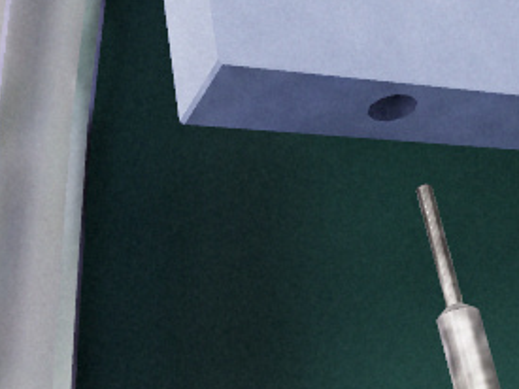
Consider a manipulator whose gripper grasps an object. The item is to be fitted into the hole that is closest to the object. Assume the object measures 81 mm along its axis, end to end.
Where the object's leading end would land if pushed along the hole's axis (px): x=401, y=90

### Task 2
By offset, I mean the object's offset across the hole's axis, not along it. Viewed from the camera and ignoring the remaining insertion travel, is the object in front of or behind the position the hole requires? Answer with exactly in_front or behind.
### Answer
in_front

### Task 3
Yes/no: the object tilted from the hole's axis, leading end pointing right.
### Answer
No

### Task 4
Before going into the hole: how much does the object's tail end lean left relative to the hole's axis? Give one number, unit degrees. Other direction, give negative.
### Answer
-2
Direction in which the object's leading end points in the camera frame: [-0.24, -0.90, 0.37]
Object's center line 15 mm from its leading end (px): x=450, y=286

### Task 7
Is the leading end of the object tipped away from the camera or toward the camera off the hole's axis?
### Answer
Toward

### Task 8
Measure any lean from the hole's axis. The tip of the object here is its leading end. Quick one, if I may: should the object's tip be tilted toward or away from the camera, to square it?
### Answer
Away

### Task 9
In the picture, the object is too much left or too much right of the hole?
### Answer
Too much right

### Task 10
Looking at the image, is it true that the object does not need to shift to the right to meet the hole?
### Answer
Yes
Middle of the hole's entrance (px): x=392, y=108
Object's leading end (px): x=423, y=185
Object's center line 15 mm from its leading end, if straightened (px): x=445, y=284
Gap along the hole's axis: 16 mm
